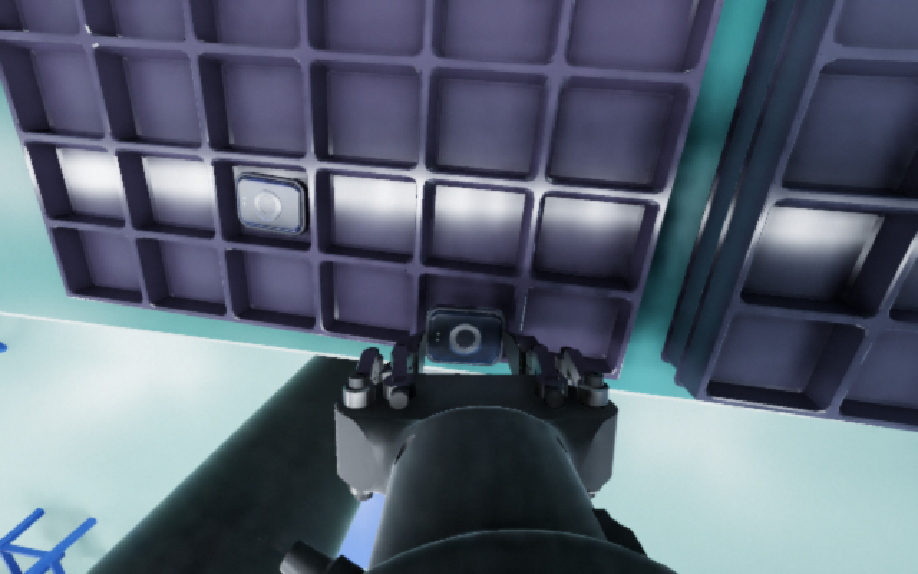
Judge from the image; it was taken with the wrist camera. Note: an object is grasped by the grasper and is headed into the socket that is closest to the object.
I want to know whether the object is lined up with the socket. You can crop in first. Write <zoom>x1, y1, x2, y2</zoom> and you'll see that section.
<zoom>390, 240, 580, 430</zoom>
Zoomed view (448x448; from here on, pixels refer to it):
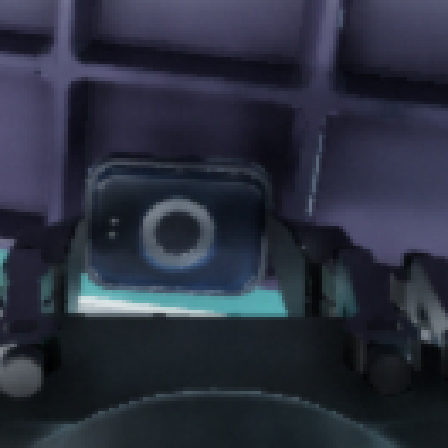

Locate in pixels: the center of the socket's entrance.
(177,181)

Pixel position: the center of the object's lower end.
(176,219)

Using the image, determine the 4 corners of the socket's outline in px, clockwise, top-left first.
(68,75), (309,106), (281,283), (59,249)

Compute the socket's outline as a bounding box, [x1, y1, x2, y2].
[59, 75, 309, 283]

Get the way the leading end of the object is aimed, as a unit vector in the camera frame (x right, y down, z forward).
[-0.02, -0.22, 0.98]

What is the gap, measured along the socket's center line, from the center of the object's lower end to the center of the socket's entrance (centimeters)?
1.0

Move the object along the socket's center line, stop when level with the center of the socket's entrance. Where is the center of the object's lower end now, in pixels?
(180,205)

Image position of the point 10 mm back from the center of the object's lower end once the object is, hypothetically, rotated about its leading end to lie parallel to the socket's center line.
(171,235)

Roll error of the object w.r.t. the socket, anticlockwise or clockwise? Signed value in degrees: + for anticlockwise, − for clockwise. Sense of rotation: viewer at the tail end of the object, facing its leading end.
1

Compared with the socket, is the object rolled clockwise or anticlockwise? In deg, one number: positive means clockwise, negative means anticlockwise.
-1

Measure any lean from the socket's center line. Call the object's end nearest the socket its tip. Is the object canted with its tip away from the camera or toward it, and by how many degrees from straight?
Tip away from the camera, 9°

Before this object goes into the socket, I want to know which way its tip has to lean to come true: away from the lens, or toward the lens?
Toward the lens

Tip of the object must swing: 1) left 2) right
2

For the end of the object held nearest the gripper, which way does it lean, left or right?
right

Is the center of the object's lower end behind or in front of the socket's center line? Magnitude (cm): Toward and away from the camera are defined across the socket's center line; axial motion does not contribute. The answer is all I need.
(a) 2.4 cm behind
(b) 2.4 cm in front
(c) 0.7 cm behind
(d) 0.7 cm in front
c

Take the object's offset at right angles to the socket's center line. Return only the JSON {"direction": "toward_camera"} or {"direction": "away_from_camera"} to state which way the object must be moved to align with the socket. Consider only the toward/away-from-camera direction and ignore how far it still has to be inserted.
{"direction": "toward_camera"}
